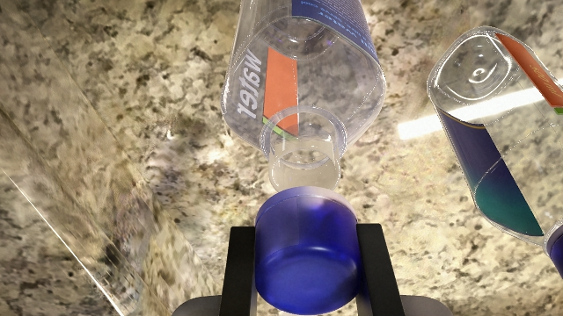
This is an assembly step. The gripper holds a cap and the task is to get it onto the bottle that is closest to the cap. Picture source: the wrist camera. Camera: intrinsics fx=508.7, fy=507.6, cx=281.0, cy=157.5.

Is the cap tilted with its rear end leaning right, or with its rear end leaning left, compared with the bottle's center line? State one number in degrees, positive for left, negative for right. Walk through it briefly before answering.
Leading end at (306, 224)
20 mm back along its center line: (308, 276)
If it were straight, that would be at (308, 276)
The difference has a component of 0.8 px right
At about 3.71 px/mm, that's 0.8 / 3.71 = 0.2 mm
Its rear end leans asin(0.2 / 20) = 1° that way, so its leading end points left
Answer: -1

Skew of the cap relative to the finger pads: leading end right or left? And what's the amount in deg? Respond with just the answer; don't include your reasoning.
0 deg

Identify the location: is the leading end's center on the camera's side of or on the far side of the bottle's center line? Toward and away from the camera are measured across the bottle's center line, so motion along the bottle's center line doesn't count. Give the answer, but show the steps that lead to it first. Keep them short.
Leading end at (306, 224), bottle at (304, 174)
Gap along the axis ≈ 27.1 mm
Pushed straight on, it lands at (304, 168)
Its miss has a component of 5.9 px towards the camera
Scale that way ≈ 2.26 px/mm
Offset = 5.9 / 2.26 = 2.6 mm
Answer: camera's side

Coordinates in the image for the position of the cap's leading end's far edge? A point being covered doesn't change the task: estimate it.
(307, 258)

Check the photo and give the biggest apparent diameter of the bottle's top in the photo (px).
73

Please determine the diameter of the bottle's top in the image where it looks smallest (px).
56

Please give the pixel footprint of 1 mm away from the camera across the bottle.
2.2

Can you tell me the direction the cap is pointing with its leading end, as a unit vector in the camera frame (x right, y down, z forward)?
[0.00, -0.60, 0.80]
